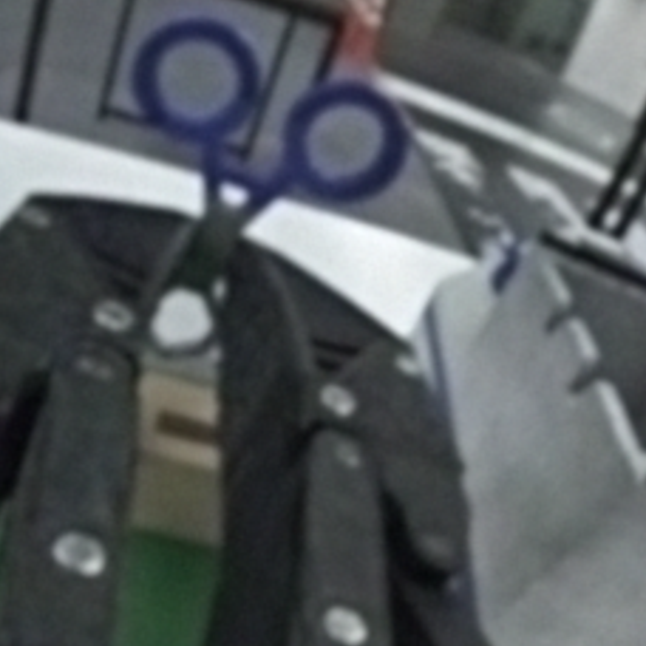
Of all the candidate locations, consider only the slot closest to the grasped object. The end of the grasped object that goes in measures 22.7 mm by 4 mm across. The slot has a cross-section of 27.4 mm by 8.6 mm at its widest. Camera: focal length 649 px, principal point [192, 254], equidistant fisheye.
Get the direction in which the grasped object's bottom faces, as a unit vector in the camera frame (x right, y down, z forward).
[-0.36, 0.81, 0.46]
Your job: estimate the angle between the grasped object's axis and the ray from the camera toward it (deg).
53°
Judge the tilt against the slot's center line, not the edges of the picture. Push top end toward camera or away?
toward
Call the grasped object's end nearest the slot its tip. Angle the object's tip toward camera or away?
away
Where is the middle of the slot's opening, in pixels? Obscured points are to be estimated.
[207, 433]
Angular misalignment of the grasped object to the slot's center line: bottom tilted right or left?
Left
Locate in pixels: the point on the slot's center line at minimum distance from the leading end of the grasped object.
[222, 399]
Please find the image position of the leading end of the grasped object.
[162, 355]
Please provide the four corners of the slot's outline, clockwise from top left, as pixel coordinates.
[159, 408], [258, 434], [256, 458], [154, 431]
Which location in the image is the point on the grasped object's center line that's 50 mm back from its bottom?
[238, 186]
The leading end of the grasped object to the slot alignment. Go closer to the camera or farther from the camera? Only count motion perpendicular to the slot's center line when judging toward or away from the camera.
Closer
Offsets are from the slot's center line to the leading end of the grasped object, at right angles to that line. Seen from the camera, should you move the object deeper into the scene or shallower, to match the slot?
Shallower
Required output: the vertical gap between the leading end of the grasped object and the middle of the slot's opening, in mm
13.5 mm
